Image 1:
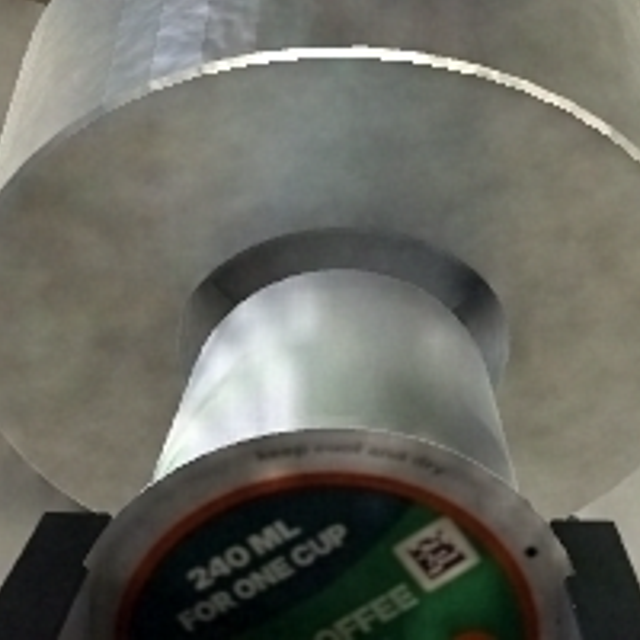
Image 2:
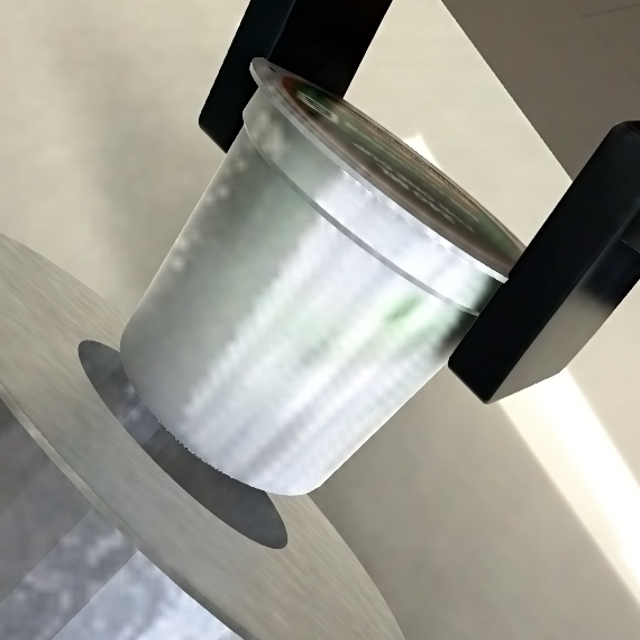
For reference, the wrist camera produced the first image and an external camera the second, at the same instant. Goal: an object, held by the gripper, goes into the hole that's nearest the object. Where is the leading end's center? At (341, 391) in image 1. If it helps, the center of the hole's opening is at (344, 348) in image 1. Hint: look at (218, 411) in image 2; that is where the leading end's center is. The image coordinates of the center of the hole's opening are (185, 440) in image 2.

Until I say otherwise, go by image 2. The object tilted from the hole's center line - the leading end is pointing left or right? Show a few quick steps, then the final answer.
Leading end at (218, 411)
30 mm back along its center line: (341, 253)
If it were straight, that would be at (361, 263)
The difference has a component of 20.5 px left
At about 7.09 px/mm, that's 20.5 / 7.09 = 2.9 mm
Its rear end leans asin(2.9 / 30) = 6° that way, so its leading end points right
Final answer: right
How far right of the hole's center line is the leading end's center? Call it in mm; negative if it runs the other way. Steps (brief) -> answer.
Leading end at (218, 411), hole at (185, 440)
Gap along the axis ≈ 6.3 mm
Pushed straight in, it lands at (188, 442)
Its miss has a component of 3.4 px right
Scale that way ≈ 6.88 px/mm
Offset = 3.4 / 6.88 = 0.5 mm
Final answer: 0.5
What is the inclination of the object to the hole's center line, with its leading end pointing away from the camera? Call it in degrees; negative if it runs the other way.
15
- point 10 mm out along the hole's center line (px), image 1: (342, 411)
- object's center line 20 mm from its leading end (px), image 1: (336, 493)
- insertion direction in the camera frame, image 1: [-0.06, -0.58, 0.81]
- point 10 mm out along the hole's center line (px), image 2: (232, 391)
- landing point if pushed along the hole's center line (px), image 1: (342, 352)
